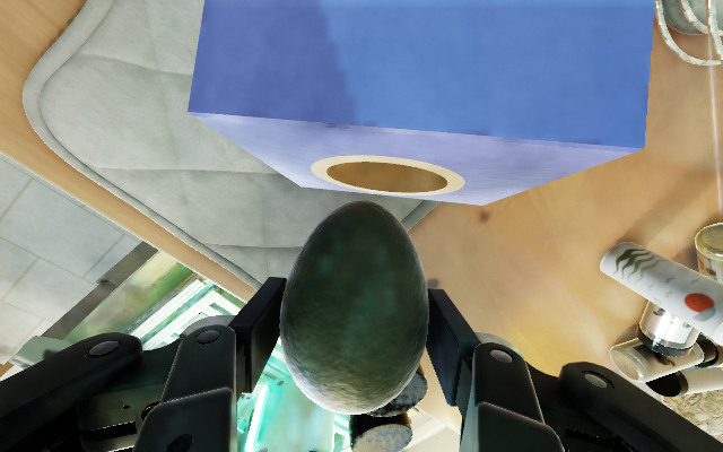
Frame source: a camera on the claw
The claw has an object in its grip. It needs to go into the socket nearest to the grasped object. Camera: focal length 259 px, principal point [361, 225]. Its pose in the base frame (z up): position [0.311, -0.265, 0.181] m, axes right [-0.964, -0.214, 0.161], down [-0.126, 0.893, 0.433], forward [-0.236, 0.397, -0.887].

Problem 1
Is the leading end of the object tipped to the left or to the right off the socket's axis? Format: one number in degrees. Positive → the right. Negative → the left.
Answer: -1
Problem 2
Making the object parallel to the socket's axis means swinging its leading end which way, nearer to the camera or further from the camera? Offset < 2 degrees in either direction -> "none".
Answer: none
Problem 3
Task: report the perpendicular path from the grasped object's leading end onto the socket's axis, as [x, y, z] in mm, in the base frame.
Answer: [-7.7, 0.1, -0.2]
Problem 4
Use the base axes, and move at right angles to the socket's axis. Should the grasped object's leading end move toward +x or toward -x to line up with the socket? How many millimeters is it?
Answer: 7.7 mm -x
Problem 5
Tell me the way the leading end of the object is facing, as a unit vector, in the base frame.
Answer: [0.02, -0.89, -0.45]
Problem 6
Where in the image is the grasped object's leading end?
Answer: [365, 200]
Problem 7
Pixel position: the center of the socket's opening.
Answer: [385, 180]
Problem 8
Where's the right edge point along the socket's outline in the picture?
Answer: [445, 187]
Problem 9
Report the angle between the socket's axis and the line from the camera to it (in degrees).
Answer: 77
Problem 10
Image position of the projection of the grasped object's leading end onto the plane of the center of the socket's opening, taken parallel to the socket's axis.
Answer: [368, 177]
